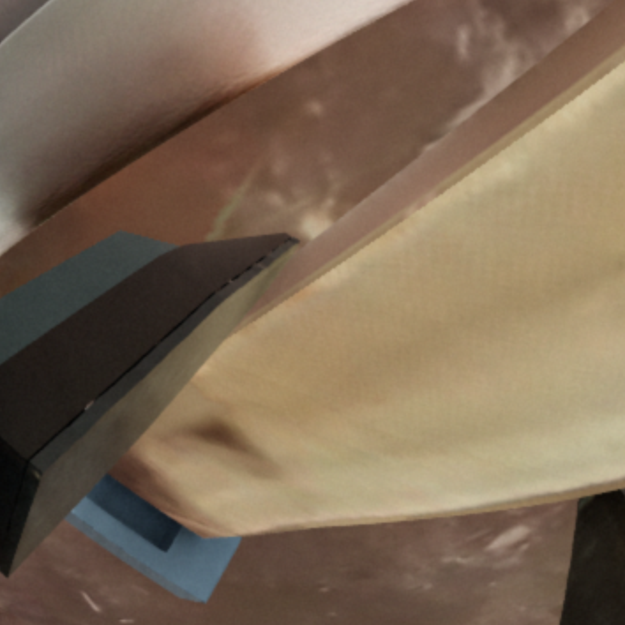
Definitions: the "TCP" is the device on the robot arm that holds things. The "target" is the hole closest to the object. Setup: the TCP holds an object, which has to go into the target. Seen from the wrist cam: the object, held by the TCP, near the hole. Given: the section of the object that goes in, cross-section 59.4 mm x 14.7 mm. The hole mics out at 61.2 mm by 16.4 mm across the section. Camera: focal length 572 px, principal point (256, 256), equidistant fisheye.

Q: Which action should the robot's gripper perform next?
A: Swing the object's tail end 4 deg farther from the camera, pivoting on its leading end. Shift the object 13 mm closer to the camera. Then push it straight in.
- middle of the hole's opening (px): (112, 490)
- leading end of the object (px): (148, 481)
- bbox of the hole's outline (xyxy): [33, 421, 187, 553]
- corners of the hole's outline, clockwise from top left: (59, 421), (187, 519), (165, 553), (33, 455)
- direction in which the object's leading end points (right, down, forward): [-0.46, 0.42, 0.78]
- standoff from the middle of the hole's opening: 6 mm
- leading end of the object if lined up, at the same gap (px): (116, 489)
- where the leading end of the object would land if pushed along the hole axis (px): (143, 482)
